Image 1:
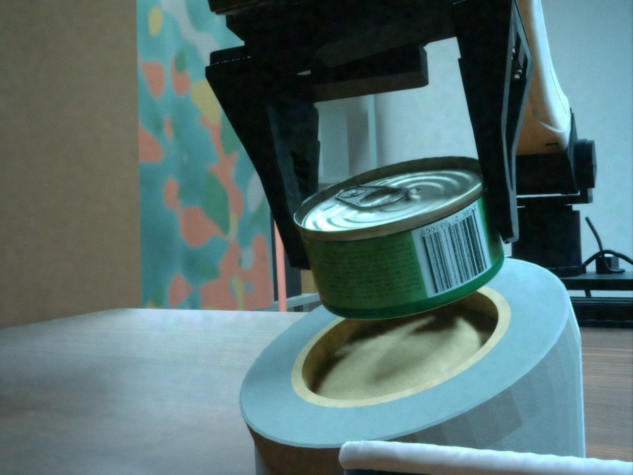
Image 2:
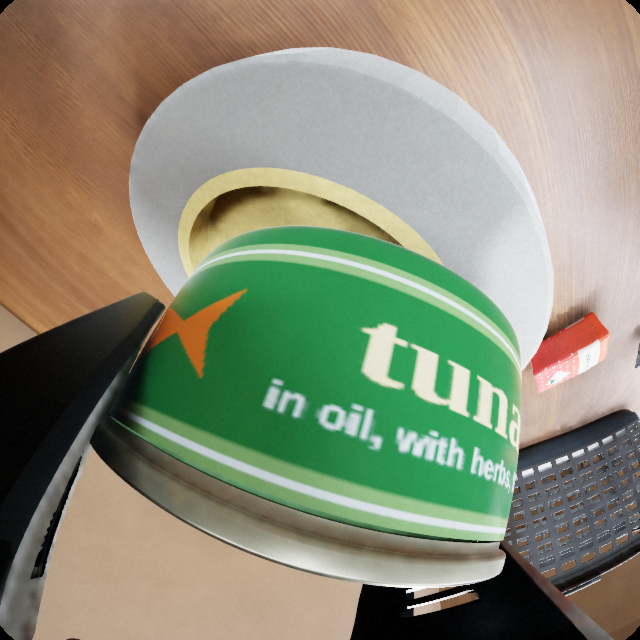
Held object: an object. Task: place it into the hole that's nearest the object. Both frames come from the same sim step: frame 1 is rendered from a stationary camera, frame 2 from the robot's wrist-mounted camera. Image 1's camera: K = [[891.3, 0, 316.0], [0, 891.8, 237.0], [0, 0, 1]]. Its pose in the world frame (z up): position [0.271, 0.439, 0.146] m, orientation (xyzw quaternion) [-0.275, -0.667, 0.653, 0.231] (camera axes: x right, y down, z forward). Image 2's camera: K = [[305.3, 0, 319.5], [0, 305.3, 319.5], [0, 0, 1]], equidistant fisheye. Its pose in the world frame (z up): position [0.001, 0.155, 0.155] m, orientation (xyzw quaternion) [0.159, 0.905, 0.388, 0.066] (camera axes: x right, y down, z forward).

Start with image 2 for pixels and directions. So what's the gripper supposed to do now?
Tilt the object's tail end 5° left, pivoting on its leading end. Move the object 14.7 mm left and 13.8 mm farther from the camera. Then guide it straight in.
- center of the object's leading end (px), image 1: x=411, y=277
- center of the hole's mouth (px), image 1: x=397, y=338
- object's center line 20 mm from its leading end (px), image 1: x=398, y=230
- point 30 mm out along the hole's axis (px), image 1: x=370, y=269
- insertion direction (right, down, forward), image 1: [0.35, 0.88, 0.31]
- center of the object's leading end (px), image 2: x=343, y=355
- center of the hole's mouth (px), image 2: x=300, y=308
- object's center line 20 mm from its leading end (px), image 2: x=315, y=441
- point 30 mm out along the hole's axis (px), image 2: x=249, y=400
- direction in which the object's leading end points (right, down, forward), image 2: [0.30, -0.79, 0.53]
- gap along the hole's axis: 14.7 mm
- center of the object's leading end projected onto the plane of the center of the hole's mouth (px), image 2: x=363, y=306
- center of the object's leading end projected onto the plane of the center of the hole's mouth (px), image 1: x=423, y=310
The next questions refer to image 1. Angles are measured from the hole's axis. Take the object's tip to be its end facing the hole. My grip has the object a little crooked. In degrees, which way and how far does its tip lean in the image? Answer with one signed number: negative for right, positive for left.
5°
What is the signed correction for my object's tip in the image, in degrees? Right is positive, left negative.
5°
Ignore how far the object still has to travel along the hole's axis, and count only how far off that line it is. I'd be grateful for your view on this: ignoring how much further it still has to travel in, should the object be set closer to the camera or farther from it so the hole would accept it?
closer
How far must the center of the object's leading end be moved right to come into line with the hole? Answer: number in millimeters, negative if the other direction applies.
-13.0
